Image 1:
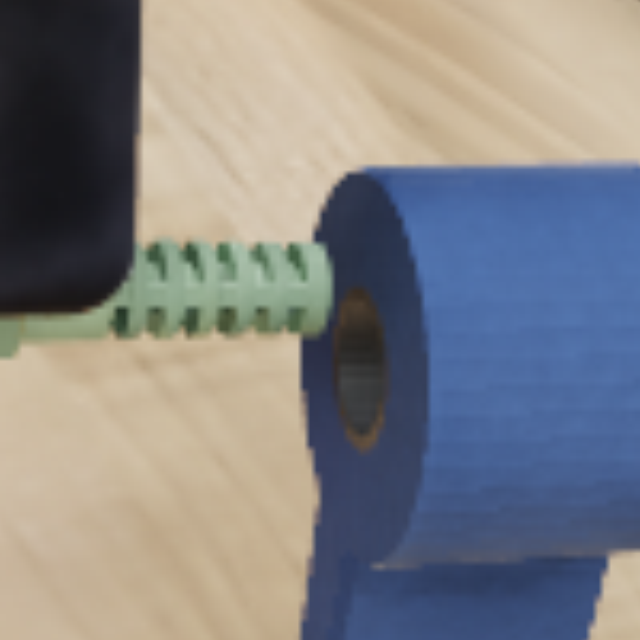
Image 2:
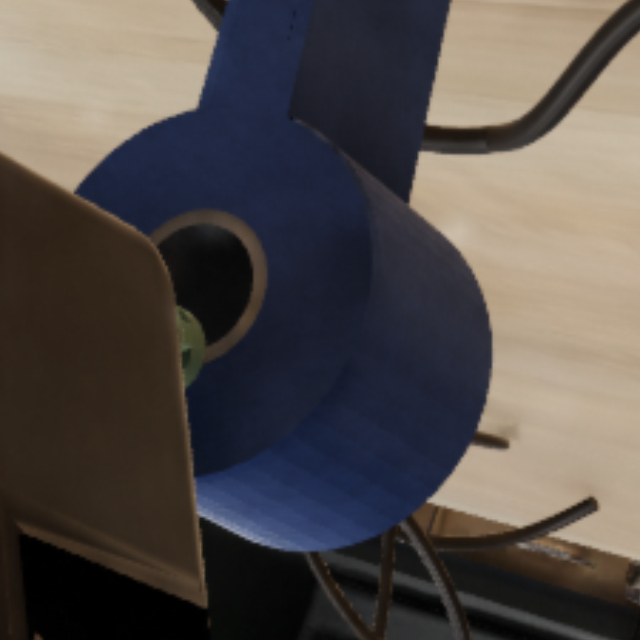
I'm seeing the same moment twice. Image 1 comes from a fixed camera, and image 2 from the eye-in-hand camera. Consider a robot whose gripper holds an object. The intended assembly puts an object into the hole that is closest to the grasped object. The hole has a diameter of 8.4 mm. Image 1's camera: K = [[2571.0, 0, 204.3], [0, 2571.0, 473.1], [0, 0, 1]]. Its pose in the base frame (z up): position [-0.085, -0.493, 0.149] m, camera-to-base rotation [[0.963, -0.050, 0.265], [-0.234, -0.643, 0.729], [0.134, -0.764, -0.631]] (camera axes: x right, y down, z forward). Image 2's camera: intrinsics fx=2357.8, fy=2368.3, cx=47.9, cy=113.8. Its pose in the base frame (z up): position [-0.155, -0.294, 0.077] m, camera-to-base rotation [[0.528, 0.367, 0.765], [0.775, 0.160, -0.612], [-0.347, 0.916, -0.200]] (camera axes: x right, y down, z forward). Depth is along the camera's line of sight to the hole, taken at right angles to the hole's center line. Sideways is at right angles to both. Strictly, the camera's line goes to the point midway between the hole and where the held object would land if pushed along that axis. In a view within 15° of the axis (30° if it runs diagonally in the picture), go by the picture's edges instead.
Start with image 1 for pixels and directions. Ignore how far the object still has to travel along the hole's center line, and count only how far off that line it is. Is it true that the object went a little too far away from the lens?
No

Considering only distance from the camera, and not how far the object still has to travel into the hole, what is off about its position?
It is too close to the camera

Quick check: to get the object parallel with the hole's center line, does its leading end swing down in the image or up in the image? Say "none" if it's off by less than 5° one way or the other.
none

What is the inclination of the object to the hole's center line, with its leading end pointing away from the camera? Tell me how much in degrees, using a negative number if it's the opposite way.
2

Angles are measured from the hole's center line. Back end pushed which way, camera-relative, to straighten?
Away from the camera.
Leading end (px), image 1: x=316, y=288
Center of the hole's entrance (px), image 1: x=359, y=368
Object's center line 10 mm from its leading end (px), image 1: x=158, y=288
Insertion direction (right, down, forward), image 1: [0.96, -0.05, 0.26]
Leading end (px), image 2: x=165, y=352
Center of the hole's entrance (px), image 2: x=193, y=287
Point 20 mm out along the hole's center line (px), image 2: x=21, y=175
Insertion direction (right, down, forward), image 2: [0.53, 0.37, 0.77]
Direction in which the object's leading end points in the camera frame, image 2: [0.55, 0.33, 0.77]
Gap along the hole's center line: 3.2 mm
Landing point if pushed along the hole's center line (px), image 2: x=190, y=367
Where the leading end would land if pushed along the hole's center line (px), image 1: x=365, y=287

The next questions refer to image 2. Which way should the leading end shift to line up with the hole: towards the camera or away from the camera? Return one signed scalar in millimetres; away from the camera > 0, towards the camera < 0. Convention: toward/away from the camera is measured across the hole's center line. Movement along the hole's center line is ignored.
3.0

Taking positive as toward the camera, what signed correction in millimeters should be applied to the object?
-3.0 mm
